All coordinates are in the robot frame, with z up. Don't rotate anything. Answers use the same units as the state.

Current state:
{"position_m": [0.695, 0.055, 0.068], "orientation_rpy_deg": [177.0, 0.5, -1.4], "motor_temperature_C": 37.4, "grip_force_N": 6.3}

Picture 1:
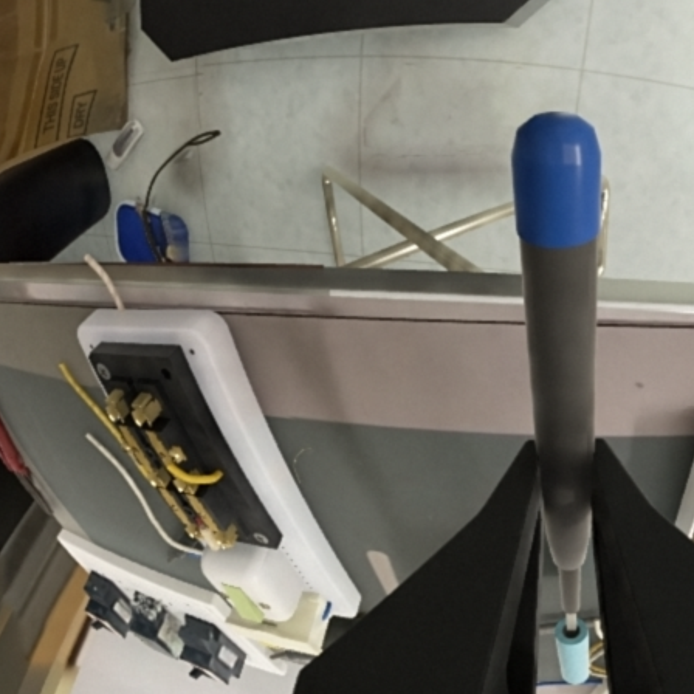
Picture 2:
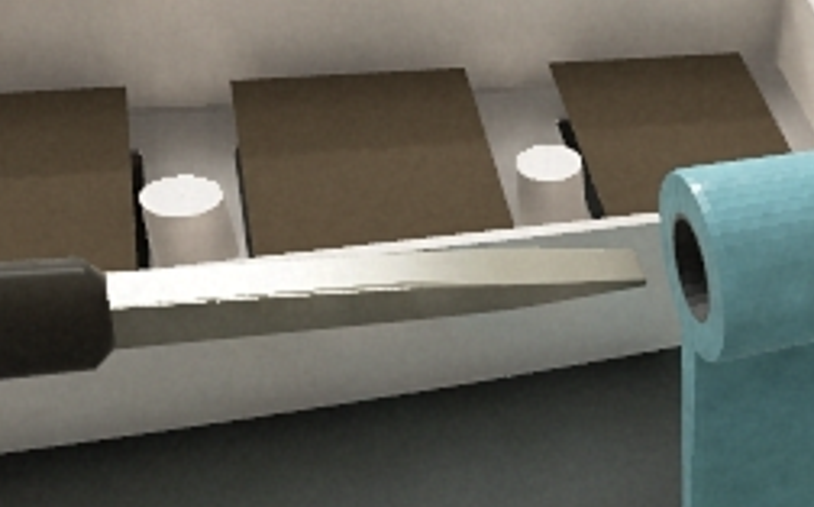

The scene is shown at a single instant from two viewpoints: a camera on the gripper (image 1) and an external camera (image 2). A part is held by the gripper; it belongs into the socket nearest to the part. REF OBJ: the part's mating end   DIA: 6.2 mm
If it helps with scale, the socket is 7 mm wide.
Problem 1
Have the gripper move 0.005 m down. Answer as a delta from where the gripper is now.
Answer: [0.000, 0.000, -0.005]
